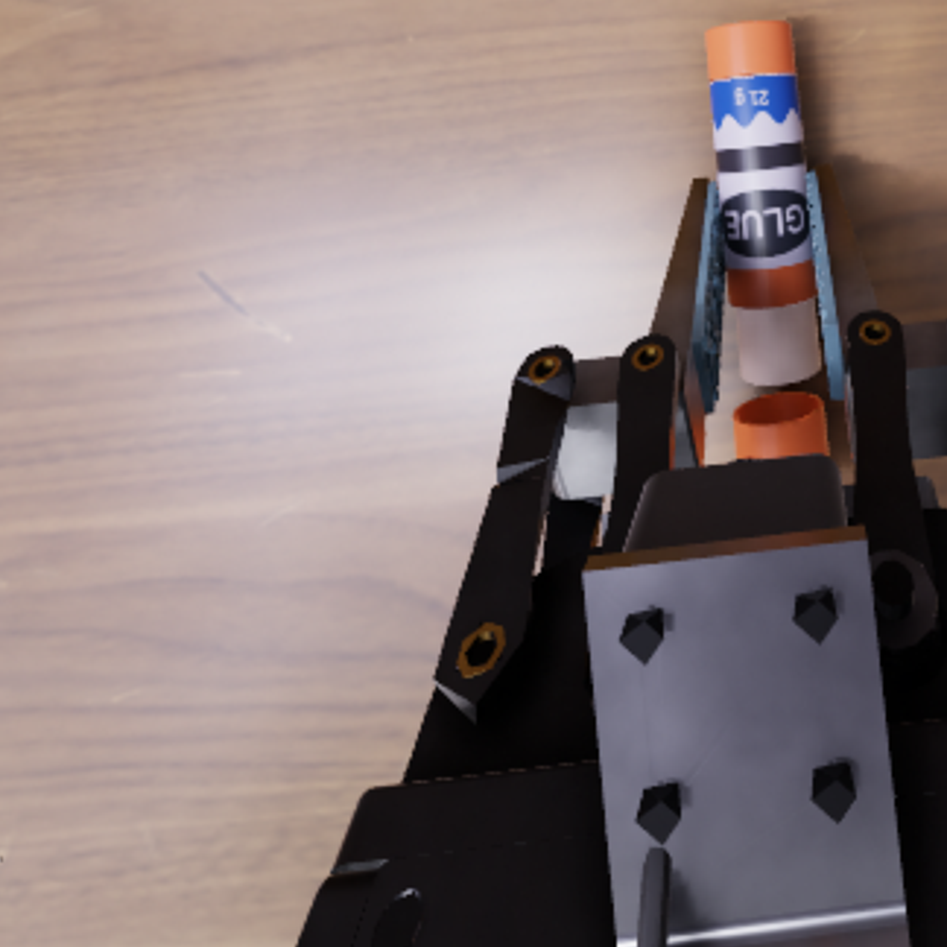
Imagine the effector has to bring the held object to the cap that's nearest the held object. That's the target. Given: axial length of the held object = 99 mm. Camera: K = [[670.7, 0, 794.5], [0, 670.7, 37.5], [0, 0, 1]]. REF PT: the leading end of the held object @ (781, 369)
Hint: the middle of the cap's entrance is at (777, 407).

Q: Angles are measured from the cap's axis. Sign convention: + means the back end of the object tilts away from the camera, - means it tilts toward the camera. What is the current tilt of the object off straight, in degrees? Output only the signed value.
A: -3
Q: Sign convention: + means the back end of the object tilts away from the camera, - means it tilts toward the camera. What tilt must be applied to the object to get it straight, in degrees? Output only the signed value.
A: +3
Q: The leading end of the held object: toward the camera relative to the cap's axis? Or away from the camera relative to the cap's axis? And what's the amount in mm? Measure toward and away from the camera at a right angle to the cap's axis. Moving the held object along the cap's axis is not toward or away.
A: Unclear from this view: probably between 11.0 mm toward and 0.0 mm. A closer look or another angle would help.
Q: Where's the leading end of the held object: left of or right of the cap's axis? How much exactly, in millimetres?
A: Right, 2.0 mm
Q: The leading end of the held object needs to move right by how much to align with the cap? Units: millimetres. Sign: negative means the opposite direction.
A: -2.0
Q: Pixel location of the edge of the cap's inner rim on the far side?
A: (776, 394)
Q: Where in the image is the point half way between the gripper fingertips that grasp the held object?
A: (766, 210)
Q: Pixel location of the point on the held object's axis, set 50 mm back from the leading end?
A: (764, 191)
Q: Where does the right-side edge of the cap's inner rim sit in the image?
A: (819, 402)
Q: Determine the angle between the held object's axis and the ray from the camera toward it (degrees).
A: 71°
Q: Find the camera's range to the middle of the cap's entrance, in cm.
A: 21.7 cm
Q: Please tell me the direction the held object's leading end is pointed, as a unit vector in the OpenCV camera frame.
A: [0.10, 0.99, -0.13]
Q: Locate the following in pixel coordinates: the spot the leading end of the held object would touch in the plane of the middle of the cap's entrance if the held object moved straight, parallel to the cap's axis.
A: (785, 409)
